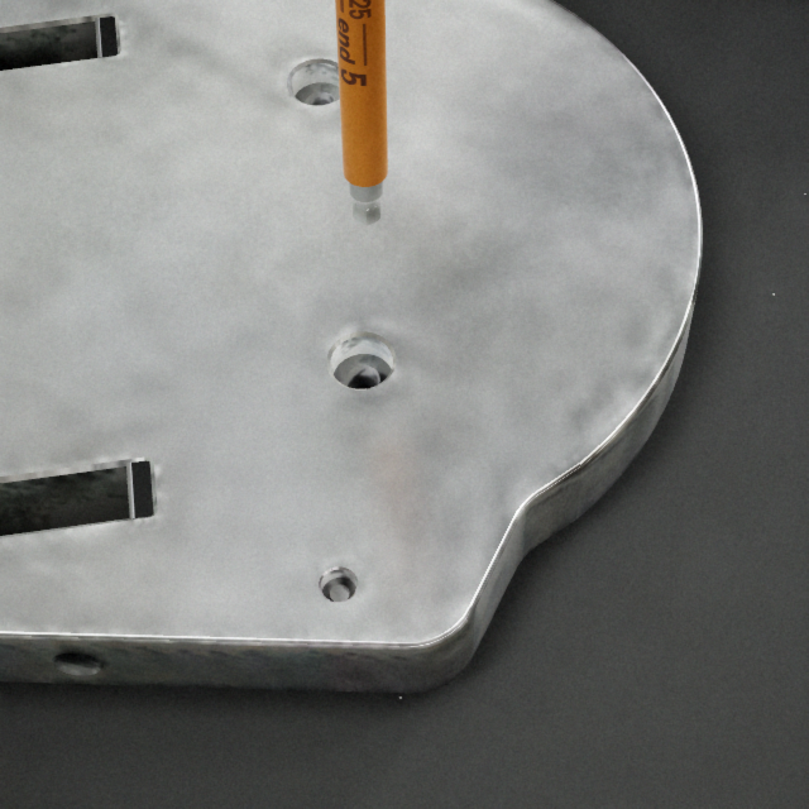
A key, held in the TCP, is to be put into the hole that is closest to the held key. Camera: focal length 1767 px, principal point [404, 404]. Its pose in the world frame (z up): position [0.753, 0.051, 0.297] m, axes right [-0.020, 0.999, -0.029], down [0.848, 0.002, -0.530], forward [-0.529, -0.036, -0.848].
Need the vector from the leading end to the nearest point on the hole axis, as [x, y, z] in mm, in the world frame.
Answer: [9.7, -2.2, 0.0]
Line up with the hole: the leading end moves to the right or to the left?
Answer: left
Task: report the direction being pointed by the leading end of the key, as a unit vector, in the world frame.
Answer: [0.08, -0.02, -1.00]
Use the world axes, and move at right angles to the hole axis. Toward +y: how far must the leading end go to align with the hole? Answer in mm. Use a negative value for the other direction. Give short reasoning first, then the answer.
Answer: Move to the right ≈ -3.2 mm, along [-0.10, 0.99, 0.00]
Move away from the viewer ≈ -9.4 mm, along [-0.99, -0.10, 0.00]
y: -3.2 × 0.99 + -9.4 × -0.1 = -2.2 mm
Answer: -2.2
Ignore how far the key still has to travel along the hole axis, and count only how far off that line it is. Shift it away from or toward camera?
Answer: Toward
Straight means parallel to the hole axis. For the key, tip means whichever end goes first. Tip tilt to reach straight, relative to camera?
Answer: 5° away from the camera.
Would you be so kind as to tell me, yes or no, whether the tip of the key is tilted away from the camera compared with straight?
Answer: No
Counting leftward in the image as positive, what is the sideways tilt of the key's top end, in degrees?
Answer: -2°
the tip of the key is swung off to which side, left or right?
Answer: left
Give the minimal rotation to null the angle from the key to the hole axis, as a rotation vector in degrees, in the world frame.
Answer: [1, 5, 0]
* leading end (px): [367, 217]
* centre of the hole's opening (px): [361, 360]
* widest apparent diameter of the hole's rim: 63 px
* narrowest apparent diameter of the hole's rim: 53 px
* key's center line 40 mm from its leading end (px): [361, 43]
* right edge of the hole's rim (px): [393, 358]
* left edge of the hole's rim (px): [329, 363]
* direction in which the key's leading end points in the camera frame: [0.00, 0.60, 0.80]
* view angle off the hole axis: 34°
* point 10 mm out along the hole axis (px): [358, 330]
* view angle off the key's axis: 43°
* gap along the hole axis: 31.0 mm
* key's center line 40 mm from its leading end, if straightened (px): [354, 59]
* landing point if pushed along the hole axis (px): [374, 318]
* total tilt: 5°
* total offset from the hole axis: 10.0 mm
